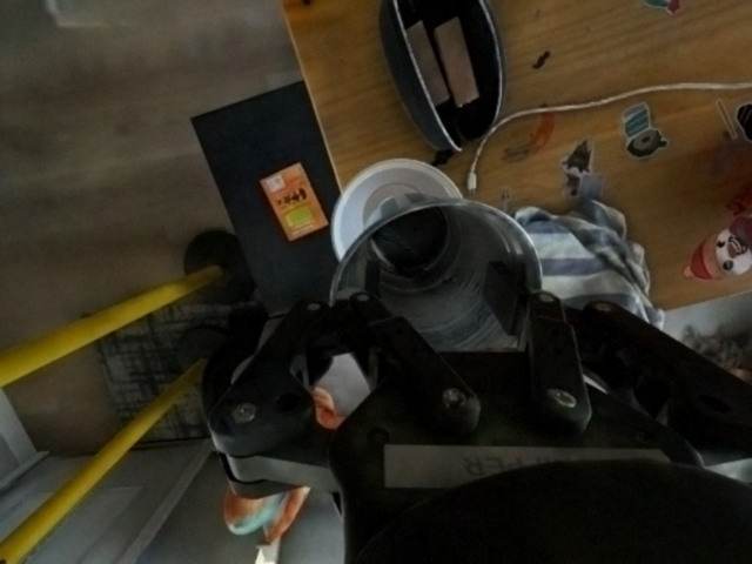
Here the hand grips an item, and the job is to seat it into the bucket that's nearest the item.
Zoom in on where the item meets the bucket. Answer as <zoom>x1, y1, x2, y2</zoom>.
<zoom>220, 100, 510, 390</zoom>
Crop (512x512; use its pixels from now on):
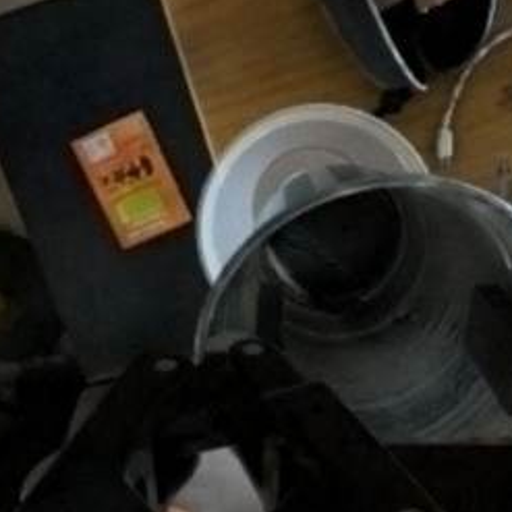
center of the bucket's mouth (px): (316, 234)
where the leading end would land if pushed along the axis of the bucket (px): (329, 232)
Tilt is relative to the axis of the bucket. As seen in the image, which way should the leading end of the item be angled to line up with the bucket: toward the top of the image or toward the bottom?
bottom
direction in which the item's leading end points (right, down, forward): [-0.01, -0.42, 0.91]
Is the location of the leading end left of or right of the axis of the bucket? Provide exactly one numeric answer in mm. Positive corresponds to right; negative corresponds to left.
5.9
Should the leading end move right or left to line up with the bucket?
left
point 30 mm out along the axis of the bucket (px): (319, 244)
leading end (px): (330, 234)
